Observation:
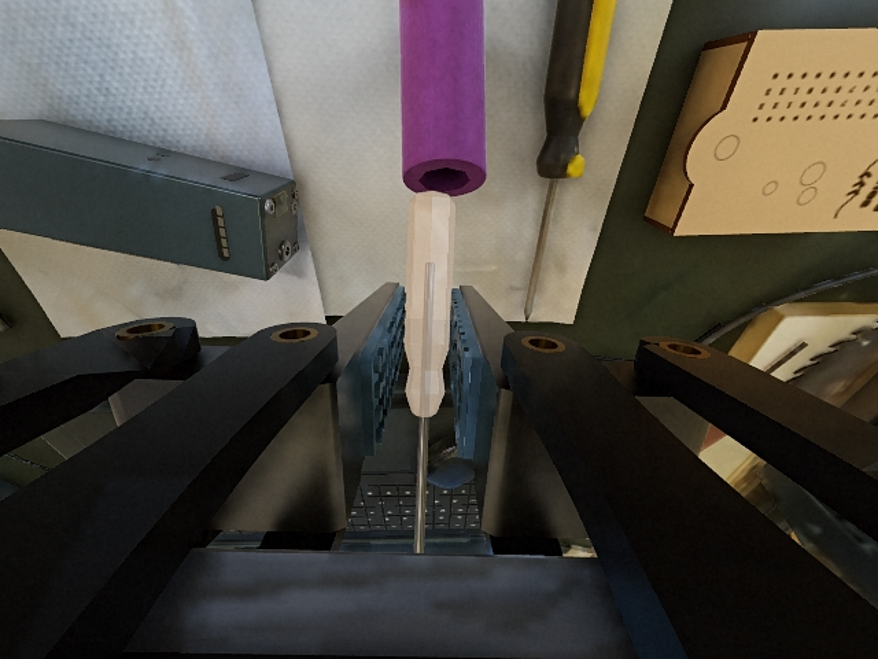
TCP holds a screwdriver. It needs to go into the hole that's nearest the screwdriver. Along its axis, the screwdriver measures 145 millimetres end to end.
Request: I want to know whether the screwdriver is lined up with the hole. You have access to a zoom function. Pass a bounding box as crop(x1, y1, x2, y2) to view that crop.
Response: crop(300, 90, 590, 380)
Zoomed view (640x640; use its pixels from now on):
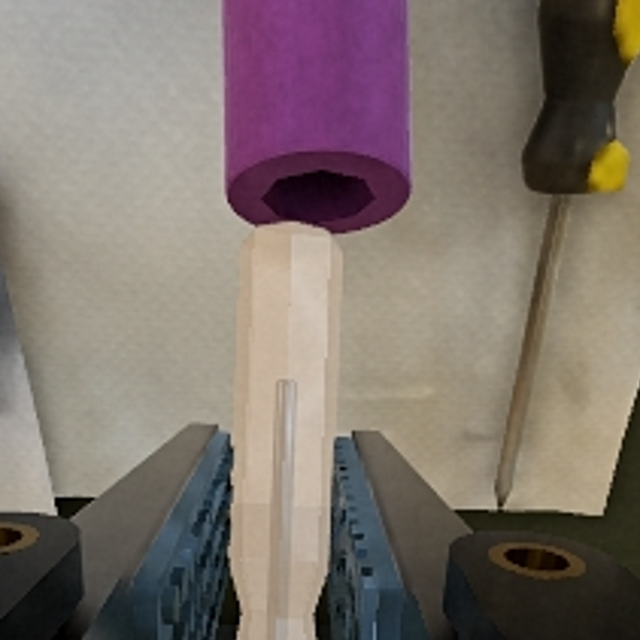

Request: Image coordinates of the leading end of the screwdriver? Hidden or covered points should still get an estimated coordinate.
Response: [292, 239]

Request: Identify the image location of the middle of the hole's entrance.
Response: [318, 198]

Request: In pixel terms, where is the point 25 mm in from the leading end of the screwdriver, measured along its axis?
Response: [285, 400]

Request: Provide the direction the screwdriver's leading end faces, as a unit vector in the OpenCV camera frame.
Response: [0.04, -1.00, 0.01]

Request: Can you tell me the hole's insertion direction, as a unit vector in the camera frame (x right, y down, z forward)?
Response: [-0.02, -1.00, -0.01]

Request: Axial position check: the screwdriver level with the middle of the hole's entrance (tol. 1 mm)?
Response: no

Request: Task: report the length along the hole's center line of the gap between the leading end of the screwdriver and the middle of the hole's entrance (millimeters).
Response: 7.5 mm

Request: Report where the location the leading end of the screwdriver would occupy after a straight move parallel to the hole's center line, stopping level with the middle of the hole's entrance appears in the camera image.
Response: [291, 191]

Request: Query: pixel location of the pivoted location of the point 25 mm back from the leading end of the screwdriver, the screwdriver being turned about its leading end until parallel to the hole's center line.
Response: [295, 400]

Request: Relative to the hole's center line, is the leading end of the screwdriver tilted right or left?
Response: right

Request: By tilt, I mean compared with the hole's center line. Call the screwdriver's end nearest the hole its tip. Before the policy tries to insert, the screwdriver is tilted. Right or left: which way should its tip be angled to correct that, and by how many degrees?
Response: Left, 3 degrees

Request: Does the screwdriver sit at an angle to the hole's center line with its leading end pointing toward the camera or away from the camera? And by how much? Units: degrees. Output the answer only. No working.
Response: away, 1°

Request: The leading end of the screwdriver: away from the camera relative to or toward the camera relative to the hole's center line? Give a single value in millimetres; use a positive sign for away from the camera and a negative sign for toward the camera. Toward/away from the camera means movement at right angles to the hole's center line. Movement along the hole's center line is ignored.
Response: -2.7

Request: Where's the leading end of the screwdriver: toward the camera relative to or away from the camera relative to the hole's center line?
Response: toward
